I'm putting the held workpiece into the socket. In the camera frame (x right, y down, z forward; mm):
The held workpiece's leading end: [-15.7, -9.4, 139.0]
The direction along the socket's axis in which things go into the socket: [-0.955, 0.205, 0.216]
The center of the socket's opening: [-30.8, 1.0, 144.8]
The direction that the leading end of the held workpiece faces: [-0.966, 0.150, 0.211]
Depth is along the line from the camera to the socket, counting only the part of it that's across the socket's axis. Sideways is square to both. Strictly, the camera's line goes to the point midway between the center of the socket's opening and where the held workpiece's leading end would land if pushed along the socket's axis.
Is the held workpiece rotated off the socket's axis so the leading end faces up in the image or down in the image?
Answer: up
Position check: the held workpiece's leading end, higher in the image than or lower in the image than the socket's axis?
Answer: higher
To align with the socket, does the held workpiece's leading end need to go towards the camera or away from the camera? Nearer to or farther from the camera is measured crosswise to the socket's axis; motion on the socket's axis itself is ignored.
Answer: away
